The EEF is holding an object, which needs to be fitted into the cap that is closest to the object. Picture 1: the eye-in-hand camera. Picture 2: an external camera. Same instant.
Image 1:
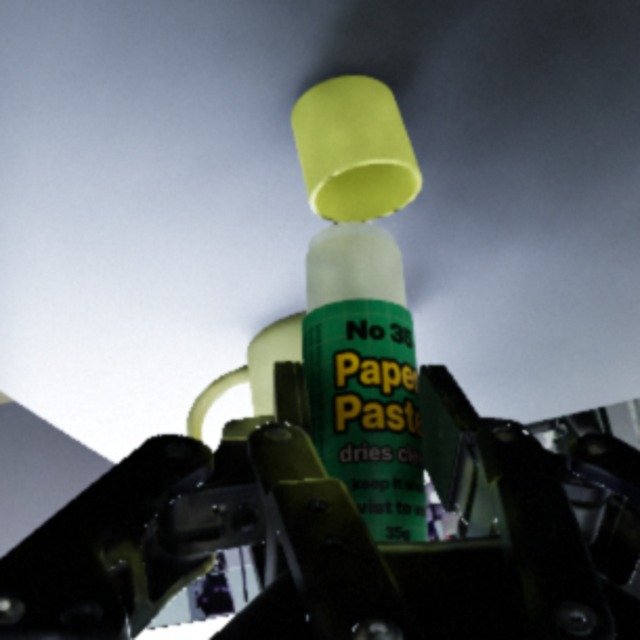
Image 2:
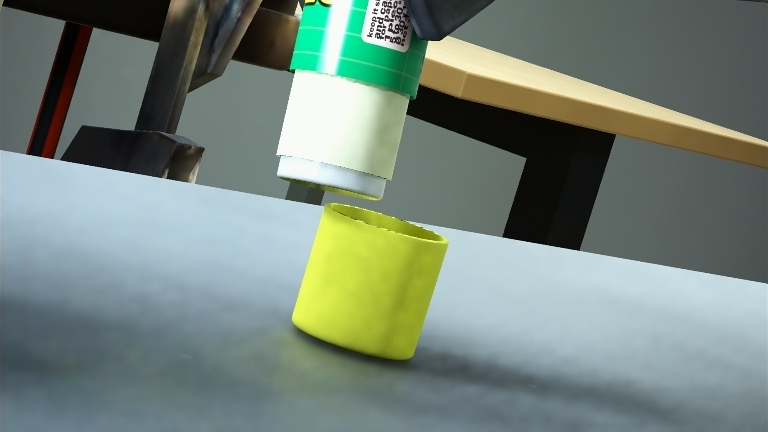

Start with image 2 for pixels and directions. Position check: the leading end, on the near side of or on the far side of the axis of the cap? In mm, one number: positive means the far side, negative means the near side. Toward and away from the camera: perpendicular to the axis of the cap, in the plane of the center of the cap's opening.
-11.3
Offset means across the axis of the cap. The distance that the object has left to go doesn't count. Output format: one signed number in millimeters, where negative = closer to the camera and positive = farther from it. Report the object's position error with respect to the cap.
-11.3
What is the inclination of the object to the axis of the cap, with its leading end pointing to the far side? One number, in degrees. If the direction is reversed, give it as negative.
-9
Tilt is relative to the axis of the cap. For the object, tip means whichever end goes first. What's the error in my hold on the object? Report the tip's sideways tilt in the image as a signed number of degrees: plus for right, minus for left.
4°
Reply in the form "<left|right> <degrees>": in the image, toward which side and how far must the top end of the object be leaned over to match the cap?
right 4
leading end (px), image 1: (352, 244)
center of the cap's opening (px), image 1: (366, 193)
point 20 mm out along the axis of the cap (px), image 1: (384, 260)
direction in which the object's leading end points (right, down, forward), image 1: [0.02, -0.92, 0.40]
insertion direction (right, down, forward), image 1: [-0.14, -0.93, 0.35]
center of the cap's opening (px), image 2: (387, 222)
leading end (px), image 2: (328, 189)
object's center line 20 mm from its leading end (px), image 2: (348, 104)
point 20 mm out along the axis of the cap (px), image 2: (412, 141)
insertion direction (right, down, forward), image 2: [-0.29, 0.95, 0.11]
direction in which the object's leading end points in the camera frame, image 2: [-0.22, 0.97, -0.04]
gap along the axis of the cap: 4.7 mm
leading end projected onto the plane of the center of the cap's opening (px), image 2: (322, 208)
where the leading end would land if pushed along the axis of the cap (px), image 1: (348, 230)
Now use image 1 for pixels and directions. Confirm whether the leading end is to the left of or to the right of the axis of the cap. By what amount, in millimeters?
left, 7.3 mm
